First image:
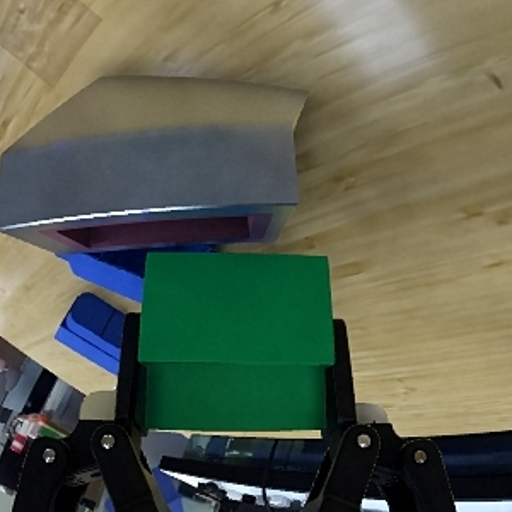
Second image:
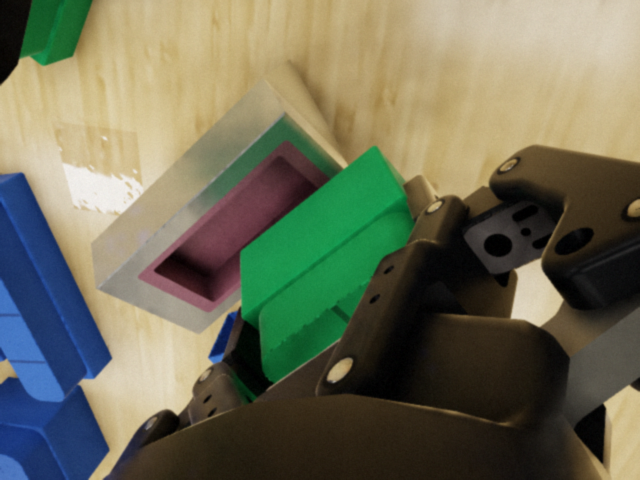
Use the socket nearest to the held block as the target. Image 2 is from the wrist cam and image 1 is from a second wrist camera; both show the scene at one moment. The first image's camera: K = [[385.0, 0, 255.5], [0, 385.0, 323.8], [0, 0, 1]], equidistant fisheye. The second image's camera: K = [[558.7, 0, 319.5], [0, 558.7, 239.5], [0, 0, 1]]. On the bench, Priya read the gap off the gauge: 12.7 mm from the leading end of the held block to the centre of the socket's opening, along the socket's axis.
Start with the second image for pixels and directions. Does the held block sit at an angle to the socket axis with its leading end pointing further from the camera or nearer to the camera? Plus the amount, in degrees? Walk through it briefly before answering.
Leading end at [331, 228]
30 mm back along its center line: [345, 275]
If it were straight, that would be at [364, 284]
The difference has a component of 14.2 px nearer to the camera
At about 1.93 px/mm, that's 14.2 / 1.93 = 7.4 mm
Its back end leans asin(7.4 / 30) = 14° that way, so its leading end points further from the camera
So: 14° further

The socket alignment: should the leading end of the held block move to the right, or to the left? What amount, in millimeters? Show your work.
Leading end at [331, 228], socket at [243, 234]
Gap along the axis ≈ 12.7 mm
Pushed straight in, it lands at [319, 207]
Its miss has a component of 79.7 px to the right
Scale that way ≈ 2.66 px/mm
Offset = 79.7 / 2.66 = 30.0 mm
So: 30.0 mm left

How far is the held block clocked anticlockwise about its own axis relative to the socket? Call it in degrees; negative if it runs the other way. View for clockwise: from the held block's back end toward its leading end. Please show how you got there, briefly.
Across its leading end, its midline runs from [267, 277] to [400, 174]
Matched to the socket, that would run from [268, 278] to [399, 173]
So it's rolled about 1° clockwise
So: -1

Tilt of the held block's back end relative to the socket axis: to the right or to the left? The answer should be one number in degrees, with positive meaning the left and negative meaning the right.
9
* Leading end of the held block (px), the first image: [236, 271]
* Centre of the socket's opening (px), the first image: [158, 233]
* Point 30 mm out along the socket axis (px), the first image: [161, 320]
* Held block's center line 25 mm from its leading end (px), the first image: [236, 335]
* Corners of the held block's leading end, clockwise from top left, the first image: [146, 251], [329, 256], [310, 288], [159, 285]
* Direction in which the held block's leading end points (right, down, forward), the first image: [-0.01, -0.96, 0.27]
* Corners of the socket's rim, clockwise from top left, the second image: [152, 270], [279, 154], [331, 200], [214, 302]
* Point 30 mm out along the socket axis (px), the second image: [266, 290]
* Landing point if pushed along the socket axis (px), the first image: [235, 238]

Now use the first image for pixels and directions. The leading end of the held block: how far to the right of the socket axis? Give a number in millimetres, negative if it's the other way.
27.6

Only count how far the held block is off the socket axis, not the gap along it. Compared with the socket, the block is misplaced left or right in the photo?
Right

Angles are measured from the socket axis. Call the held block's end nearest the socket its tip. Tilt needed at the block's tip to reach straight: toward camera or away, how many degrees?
Toward, 16°

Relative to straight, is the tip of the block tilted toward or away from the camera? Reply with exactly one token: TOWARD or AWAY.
AWAY
